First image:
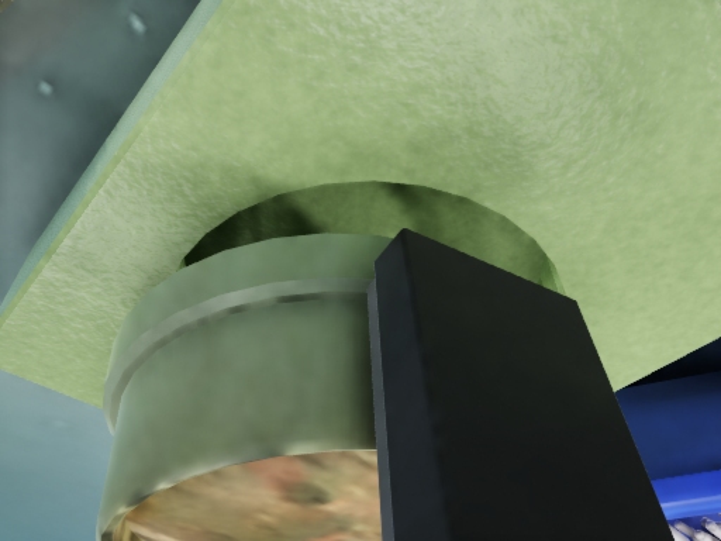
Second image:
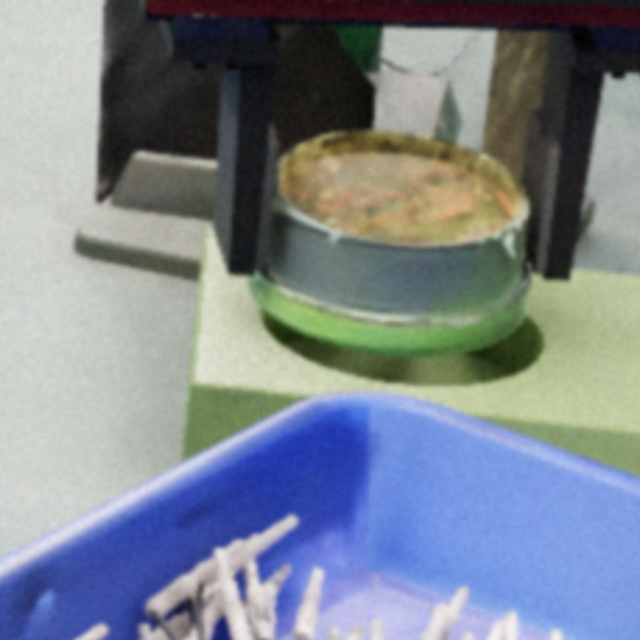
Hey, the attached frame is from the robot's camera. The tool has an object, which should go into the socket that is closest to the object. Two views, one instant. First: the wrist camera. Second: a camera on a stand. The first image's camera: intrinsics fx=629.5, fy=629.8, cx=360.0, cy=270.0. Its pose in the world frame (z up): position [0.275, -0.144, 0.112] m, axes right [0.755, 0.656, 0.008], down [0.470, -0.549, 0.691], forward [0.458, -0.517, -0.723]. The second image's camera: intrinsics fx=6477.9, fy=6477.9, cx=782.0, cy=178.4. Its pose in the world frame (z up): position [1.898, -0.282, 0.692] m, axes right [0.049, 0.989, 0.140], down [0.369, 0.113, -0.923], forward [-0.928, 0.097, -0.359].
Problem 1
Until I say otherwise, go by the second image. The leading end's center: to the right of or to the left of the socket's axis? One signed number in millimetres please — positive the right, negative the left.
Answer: -5.1

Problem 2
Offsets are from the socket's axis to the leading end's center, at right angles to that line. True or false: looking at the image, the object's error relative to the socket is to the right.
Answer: False

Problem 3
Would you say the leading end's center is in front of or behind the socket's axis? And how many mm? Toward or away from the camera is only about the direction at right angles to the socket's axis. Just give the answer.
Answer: behind, 4.7 mm

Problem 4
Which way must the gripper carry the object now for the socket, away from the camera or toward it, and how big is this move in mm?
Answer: Toward the camera, 4.7 mm.

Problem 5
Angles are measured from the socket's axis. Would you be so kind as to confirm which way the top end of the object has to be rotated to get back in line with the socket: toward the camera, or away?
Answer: Away

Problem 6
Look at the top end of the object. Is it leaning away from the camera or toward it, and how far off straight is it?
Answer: Toward the camera, 5 degrees

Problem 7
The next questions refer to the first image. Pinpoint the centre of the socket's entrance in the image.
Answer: (365, 343)

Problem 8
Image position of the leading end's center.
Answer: (327, 375)

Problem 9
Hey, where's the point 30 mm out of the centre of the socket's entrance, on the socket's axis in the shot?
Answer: (368, 493)

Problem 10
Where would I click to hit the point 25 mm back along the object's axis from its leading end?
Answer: (333, 512)

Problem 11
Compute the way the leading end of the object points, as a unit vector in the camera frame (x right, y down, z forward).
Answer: [-0.07, -0.73, 0.68]

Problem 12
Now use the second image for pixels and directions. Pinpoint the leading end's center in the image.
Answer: (387, 293)

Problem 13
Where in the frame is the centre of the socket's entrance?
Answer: (402, 327)

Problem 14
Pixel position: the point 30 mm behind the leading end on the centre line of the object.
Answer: (400, 191)

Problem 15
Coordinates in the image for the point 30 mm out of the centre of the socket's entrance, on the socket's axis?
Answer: (416, 221)

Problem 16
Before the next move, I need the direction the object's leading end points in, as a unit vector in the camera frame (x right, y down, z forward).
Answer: [-0.14, 0.89, 0.44]

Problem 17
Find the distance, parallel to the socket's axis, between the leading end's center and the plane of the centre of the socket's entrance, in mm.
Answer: 7.2 mm

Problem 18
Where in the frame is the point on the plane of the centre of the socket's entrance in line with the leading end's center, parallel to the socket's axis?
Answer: (384, 318)

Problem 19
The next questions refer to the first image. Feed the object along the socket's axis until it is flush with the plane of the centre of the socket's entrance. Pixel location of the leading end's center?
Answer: (329, 344)
